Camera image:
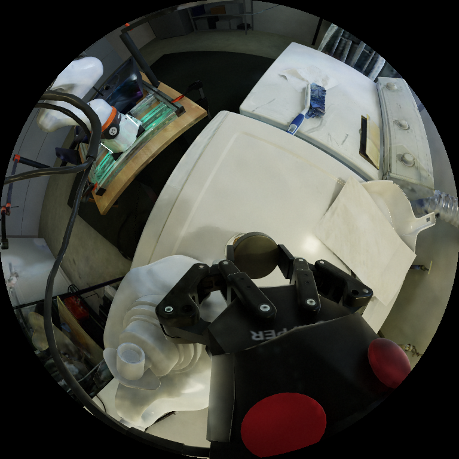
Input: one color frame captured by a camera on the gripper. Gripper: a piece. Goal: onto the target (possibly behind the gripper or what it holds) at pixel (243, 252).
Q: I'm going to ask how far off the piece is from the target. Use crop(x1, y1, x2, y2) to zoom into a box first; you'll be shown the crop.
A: crop(210, 220, 320, 330)
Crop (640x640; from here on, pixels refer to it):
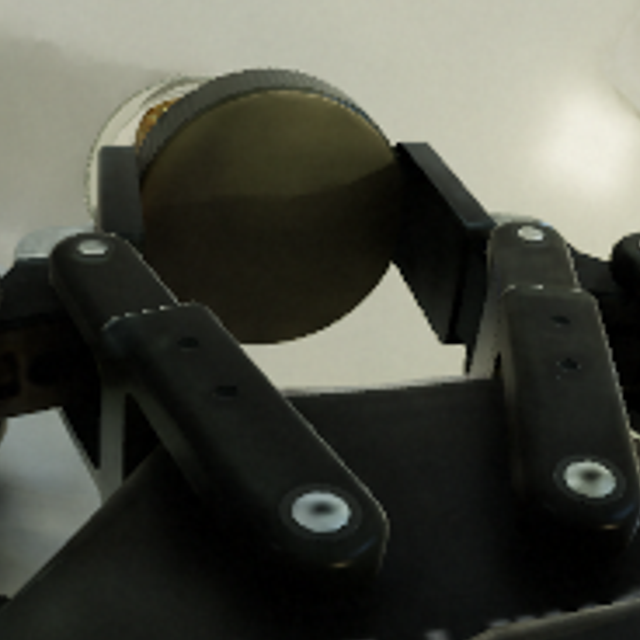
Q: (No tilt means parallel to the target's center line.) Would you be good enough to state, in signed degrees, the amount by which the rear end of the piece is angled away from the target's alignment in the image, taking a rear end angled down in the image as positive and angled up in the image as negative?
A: +14°
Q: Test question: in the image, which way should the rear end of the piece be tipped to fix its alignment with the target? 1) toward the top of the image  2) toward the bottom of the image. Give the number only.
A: 1
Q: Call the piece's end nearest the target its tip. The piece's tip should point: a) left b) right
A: b
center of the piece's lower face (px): [259, 197]
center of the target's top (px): [194, 188]
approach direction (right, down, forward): [0.10, 0.02, 0.99]
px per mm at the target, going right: 4.9
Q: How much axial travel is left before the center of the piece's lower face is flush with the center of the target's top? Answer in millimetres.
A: Hard to tell from nearly end-on: probably 0 to 20 mm. A look from the side would settle it.
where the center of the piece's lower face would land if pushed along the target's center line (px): [256, 189]
